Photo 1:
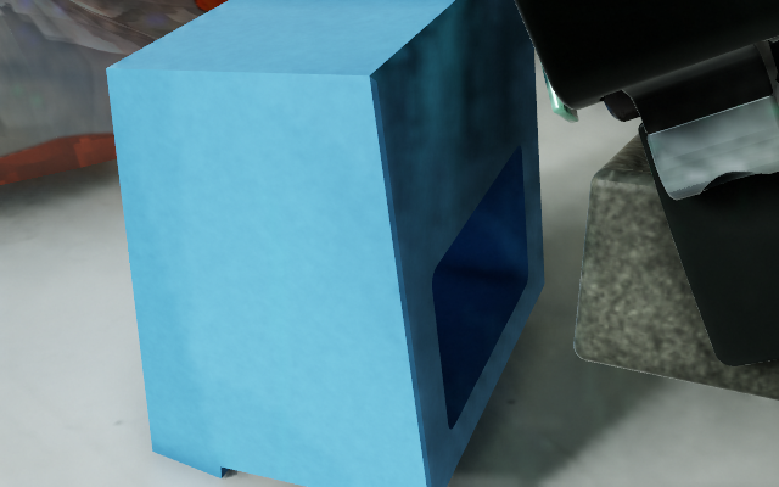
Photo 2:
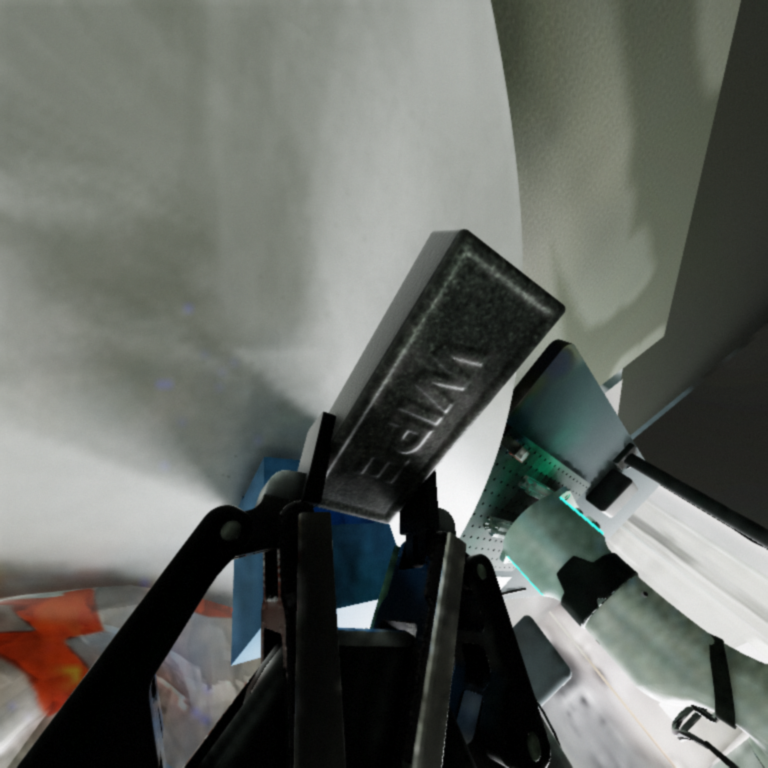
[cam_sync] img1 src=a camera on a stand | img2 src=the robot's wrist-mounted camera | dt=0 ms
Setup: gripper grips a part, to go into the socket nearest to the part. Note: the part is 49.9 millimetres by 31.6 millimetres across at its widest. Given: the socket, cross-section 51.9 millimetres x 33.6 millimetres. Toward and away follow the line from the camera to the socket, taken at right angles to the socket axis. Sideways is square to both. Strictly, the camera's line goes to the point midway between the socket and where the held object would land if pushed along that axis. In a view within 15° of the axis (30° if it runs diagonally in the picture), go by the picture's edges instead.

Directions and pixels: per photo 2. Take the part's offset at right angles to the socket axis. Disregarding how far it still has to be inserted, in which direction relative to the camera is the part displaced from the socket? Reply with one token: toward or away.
toward
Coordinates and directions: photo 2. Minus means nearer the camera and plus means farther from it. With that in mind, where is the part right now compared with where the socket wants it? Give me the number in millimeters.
-11.1 mm
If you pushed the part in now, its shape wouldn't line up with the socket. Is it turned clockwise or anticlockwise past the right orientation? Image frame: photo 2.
It's turned clockwise past it.
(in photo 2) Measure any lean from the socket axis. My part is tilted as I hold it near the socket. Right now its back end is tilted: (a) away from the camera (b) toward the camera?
a
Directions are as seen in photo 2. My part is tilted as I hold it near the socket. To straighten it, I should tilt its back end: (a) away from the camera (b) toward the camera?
b
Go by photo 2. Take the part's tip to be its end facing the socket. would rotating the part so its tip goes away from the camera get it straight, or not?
yes
